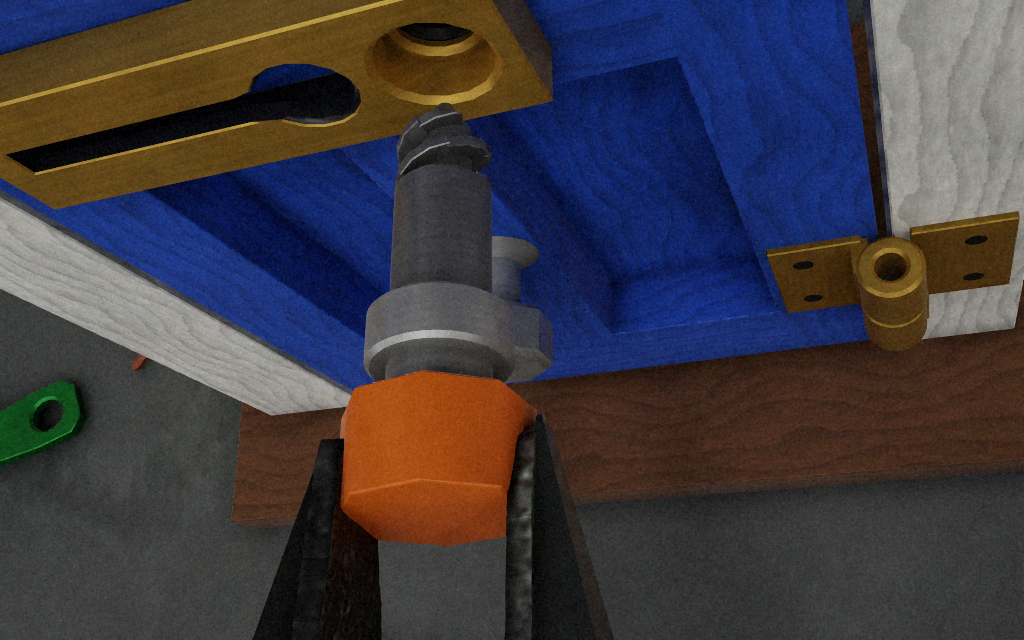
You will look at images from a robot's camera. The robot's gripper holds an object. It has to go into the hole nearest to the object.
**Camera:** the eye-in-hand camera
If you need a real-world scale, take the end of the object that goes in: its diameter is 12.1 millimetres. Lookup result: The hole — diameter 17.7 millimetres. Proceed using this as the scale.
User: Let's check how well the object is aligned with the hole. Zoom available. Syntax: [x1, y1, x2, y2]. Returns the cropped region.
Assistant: [80, 0, 620, 540]
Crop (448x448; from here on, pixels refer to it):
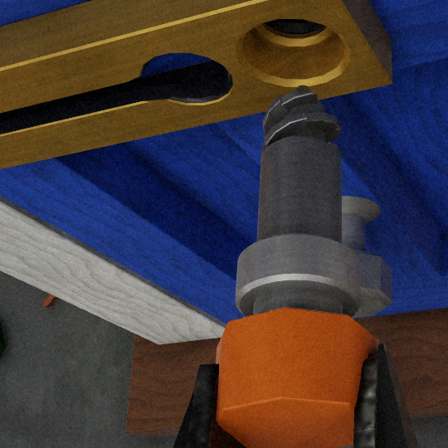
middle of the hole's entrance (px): (293, 53)
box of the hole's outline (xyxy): [241, 20, 344, 82]
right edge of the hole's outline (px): (345, 55)
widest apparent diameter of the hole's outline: 104 px
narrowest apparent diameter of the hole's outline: 61 px
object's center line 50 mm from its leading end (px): (296, 389)
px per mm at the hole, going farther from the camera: 3.4
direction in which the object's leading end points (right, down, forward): [-0.01, -0.87, 0.48]
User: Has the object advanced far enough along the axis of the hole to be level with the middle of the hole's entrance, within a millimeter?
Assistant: no
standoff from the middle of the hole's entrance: 13.2 mm
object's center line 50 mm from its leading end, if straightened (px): (296, 404)
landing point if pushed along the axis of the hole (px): (304, 19)
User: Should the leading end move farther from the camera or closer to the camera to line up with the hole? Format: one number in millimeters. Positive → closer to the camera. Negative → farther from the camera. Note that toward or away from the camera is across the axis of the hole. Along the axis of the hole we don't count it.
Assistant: -9.5
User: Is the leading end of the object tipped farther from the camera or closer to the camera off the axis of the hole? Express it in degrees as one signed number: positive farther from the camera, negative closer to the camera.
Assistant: 7
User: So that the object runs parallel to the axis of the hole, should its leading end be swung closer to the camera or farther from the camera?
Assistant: closer
